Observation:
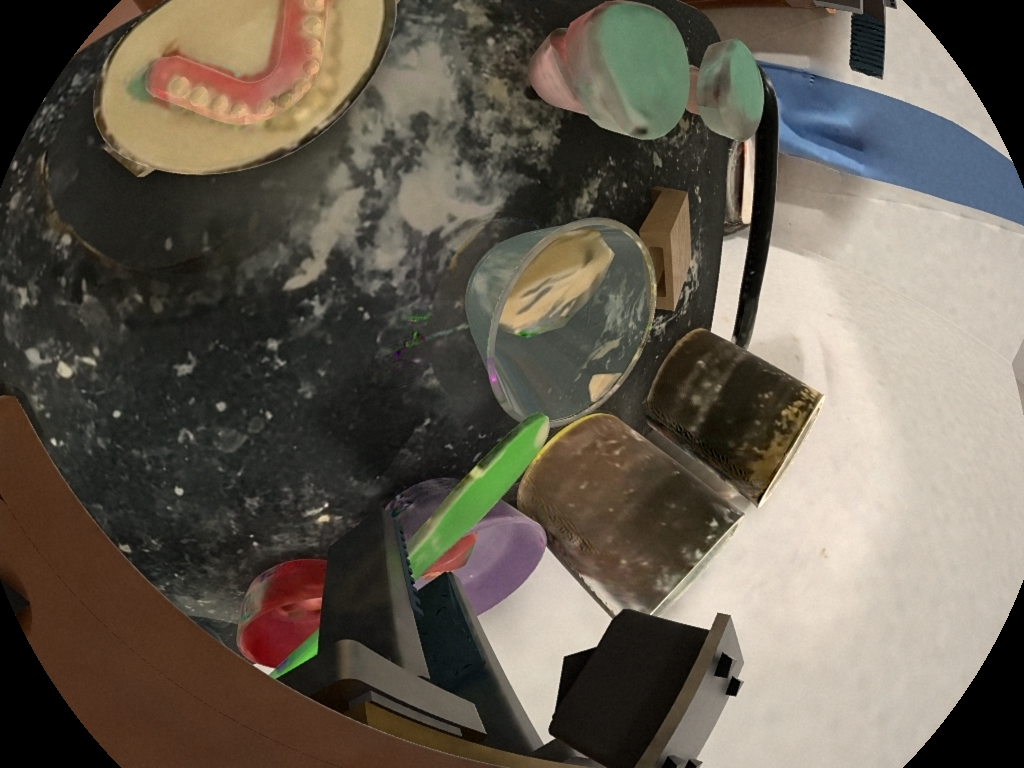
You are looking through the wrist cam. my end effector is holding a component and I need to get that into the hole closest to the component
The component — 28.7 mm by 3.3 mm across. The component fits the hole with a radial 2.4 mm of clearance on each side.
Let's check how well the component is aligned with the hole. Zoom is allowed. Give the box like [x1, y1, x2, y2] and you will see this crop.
[350, 170, 890, 710]
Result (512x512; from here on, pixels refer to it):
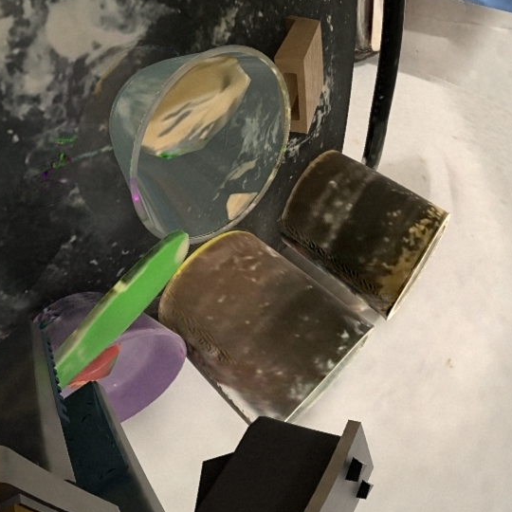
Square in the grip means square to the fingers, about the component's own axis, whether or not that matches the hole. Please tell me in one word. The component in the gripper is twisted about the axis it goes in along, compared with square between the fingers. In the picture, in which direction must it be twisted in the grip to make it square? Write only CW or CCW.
CCW
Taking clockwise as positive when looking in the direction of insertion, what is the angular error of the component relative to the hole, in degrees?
11.6°
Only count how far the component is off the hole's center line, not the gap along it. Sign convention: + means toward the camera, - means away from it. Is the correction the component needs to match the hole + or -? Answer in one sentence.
The correction is -.
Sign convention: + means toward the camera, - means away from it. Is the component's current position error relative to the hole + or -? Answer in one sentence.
The error is +.
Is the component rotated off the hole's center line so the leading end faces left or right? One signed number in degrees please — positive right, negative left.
10.7
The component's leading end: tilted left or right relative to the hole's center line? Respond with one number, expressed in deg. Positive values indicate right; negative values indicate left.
10.7
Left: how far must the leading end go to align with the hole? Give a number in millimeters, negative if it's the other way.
-13
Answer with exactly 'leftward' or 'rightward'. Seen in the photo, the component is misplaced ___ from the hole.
leftward
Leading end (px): (186, 238)
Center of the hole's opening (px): (292, 97)
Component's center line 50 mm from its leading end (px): (97, 333)
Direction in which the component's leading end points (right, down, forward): [0.65, -0.62, 0.44]
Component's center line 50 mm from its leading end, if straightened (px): (119, 349)
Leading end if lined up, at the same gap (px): (215, 257)
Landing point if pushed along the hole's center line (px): (273, 85)
